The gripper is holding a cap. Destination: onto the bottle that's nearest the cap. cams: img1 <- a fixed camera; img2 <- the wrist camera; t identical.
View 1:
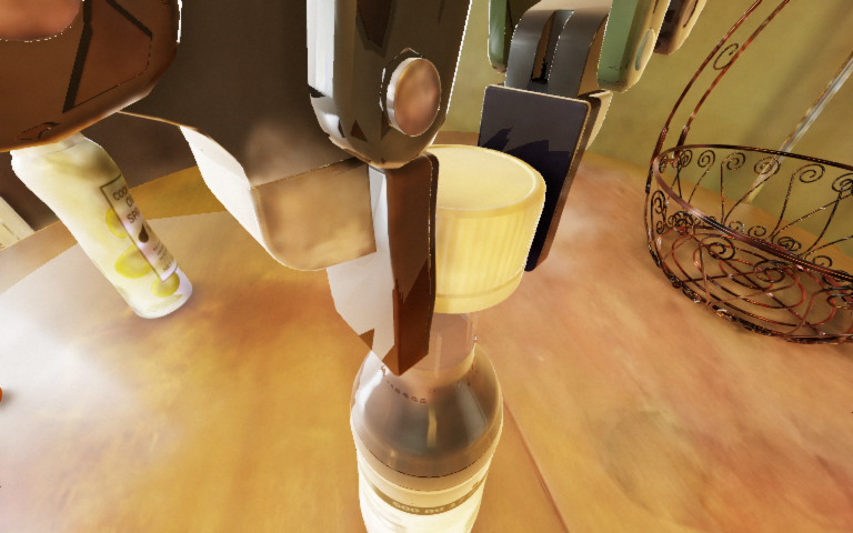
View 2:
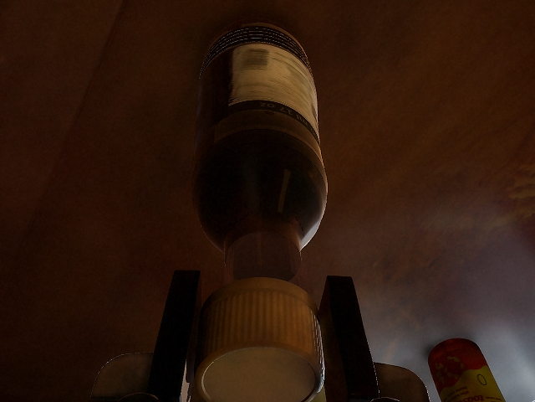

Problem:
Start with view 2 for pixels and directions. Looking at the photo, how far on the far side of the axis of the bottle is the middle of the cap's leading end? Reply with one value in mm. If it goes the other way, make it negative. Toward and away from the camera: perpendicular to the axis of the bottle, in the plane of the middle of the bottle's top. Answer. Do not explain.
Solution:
-3.2

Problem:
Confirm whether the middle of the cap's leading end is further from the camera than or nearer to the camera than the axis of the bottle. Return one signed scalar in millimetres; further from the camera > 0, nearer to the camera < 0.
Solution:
-3.2

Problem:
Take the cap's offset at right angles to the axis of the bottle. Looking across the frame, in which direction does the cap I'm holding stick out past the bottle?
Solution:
To the left.

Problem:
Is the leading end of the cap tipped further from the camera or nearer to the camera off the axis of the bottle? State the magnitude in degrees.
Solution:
1° nearer
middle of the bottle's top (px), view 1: (426, 291)
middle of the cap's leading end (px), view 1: (446, 257)
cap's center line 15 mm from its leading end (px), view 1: (451, 196)
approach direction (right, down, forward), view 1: [-0.02, 0.76, 0.65]
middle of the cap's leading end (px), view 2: (259, 319)
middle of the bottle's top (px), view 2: (267, 298)
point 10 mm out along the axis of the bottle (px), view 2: (269, 325)
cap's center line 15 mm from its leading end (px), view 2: (259, 367)
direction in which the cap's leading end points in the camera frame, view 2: [-0.02, -0.58, 0.81]
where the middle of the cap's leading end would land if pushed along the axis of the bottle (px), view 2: (258, 291)
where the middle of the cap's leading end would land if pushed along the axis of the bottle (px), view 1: (443, 291)
